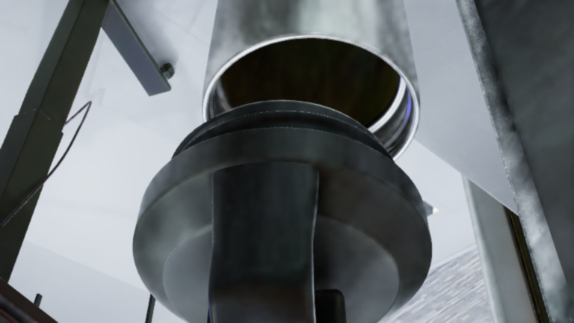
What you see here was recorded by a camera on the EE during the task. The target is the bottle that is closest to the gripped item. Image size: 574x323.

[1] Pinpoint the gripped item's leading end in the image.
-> [283, 182]

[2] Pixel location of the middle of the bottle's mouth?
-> [310, 122]

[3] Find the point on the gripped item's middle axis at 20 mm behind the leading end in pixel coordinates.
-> [282, 237]

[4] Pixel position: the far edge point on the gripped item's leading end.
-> [284, 250]

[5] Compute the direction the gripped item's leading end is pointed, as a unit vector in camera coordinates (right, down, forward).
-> [0.02, -0.69, 0.72]

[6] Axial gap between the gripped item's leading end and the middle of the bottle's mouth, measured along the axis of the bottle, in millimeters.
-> 37 mm

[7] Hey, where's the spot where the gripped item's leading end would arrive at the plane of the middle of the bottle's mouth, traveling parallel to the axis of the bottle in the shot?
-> [286, 96]

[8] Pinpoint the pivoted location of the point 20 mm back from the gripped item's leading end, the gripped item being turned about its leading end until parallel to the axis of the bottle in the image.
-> [281, 240]

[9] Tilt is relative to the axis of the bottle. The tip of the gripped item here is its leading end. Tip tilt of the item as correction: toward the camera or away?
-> As correction, the tip should be tilted 3.7° toward the camera.

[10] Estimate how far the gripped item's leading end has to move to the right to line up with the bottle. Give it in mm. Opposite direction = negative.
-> 8

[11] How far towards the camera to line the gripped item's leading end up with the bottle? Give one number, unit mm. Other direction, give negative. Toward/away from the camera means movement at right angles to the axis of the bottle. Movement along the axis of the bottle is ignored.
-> -12

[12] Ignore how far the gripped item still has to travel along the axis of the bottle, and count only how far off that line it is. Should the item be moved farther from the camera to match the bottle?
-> Yes

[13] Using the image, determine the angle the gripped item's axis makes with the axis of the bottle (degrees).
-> 3.8°
